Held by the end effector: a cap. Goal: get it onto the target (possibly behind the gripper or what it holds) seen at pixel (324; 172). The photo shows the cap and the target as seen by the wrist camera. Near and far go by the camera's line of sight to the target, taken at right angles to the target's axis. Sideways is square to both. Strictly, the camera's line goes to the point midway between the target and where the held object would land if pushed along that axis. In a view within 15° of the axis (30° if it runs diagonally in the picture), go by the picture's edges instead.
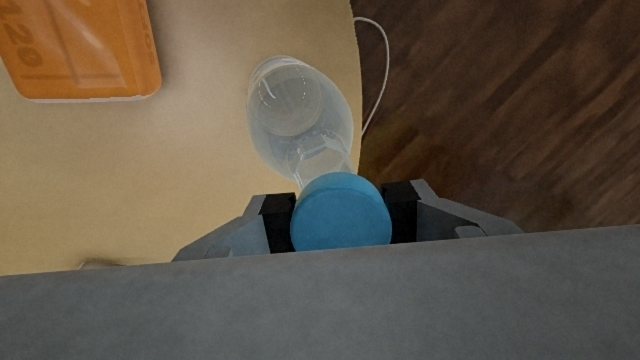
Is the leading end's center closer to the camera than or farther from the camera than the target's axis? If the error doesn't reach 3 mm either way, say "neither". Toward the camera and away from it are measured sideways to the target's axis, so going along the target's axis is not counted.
farther
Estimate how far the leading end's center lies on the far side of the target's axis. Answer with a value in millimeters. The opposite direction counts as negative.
4.5
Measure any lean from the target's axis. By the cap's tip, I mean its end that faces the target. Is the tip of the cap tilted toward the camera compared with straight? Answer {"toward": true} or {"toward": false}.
{"toward": false}
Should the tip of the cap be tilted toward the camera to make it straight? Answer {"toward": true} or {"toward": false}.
{"toward": true}
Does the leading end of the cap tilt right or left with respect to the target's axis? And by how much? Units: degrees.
right, 9 deg
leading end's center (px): (339, 213)
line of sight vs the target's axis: 27 deg
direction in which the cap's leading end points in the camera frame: [0.04, -0.31, 0.95]
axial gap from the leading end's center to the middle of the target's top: 23.7 mm
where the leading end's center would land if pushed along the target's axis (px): (324, 183)
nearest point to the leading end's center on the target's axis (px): (339, 201)
